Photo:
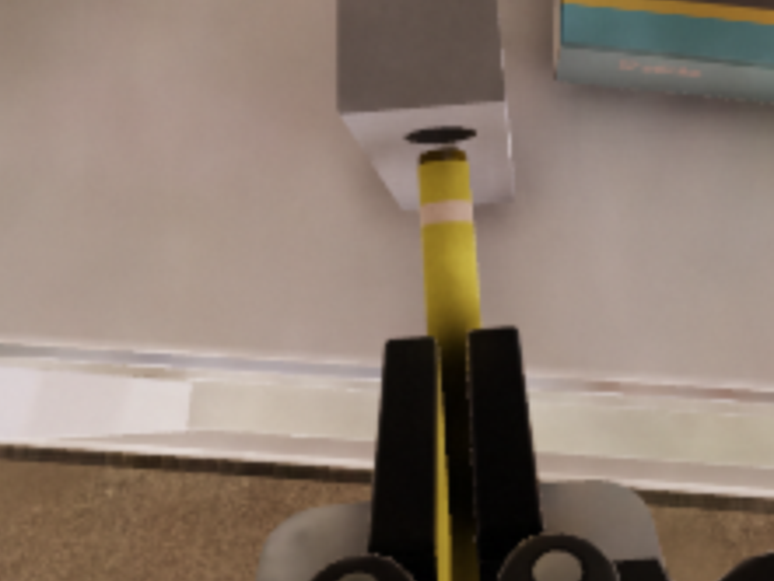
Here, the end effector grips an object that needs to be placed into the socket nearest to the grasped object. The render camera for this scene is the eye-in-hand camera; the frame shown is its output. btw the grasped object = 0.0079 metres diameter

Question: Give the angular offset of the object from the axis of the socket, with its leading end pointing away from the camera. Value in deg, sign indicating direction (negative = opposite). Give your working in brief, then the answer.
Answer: If it were straight, the object would be seen about 78° from end-on
It's seen about 78° from end-on
Its tail end leans 78 - 78 = 0°
Answer: 0
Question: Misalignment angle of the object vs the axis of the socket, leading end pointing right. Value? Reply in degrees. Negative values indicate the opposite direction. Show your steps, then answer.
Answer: Leading end at [442, 152]
30 mm back along its center line: [457, 375]
If it were straight, that would be at [454, 375]
The difference has a component of 3.2 px right
At about 7.18 px/mm, that's 3.2 / 7.18 = 0.4 mm
Its tail end leans asin(0.4 / 30) = 1° that way, so its leading end points left
Answer: -1
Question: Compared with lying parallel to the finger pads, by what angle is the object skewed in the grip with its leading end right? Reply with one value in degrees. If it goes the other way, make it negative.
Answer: -1
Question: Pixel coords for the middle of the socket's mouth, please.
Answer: [440, 135]
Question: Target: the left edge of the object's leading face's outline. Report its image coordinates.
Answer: [418, 154]
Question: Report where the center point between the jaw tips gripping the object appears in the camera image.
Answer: [460, 404]
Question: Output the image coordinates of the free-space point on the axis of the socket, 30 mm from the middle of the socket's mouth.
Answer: [452, 358]
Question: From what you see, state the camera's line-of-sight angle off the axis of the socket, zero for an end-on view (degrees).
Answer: 77
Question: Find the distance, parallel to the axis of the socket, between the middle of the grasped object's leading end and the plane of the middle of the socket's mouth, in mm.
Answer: 2.1 mm
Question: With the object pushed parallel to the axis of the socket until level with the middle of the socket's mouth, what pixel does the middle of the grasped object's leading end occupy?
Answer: [441, 138]
